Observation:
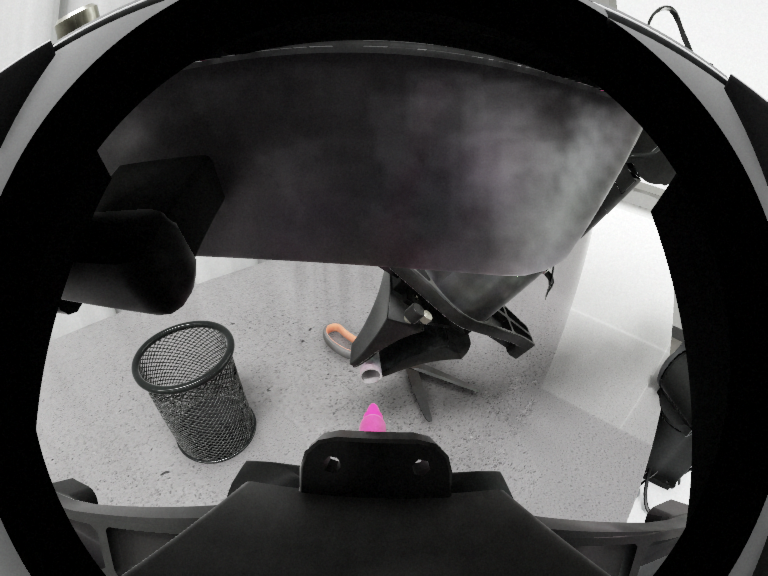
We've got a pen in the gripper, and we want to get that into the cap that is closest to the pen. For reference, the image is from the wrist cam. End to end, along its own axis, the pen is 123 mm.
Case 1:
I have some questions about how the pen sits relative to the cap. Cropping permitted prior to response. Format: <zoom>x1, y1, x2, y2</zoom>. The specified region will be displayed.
<zoom>330, 330, 440, 440</zoom>
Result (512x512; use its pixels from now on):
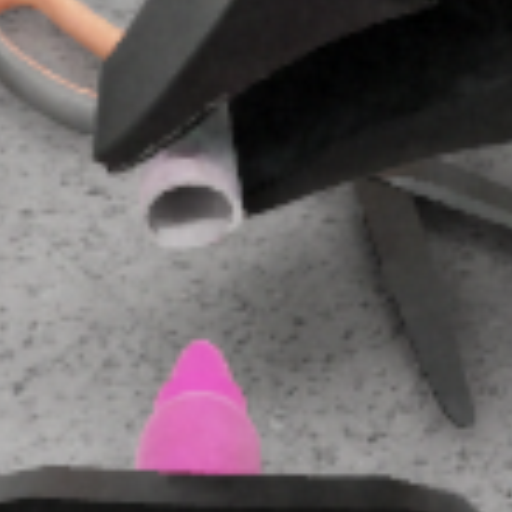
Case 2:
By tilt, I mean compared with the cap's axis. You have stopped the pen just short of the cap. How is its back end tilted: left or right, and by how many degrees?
Left, 4°
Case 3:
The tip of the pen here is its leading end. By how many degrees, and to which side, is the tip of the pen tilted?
4° to the right
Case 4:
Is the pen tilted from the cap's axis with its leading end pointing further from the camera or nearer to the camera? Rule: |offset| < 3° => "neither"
further
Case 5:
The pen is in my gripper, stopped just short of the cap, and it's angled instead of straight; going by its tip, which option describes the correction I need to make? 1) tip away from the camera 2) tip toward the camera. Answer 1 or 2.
2
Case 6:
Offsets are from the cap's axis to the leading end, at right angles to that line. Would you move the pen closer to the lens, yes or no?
Yes
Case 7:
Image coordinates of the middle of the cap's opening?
[189, 214]
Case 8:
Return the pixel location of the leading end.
[202, 346]
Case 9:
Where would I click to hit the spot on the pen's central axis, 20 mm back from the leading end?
[200, 422]
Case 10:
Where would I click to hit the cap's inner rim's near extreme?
[186, 184]
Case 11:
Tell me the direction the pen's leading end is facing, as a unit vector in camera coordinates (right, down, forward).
[-0.02, -0.15, 0.99]
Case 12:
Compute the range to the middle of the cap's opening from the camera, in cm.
22.5 cm
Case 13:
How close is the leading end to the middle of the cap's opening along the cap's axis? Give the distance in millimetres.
22.3 mm
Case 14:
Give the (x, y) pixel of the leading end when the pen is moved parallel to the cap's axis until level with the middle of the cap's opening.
[188, 228]
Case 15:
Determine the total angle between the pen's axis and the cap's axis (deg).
23°
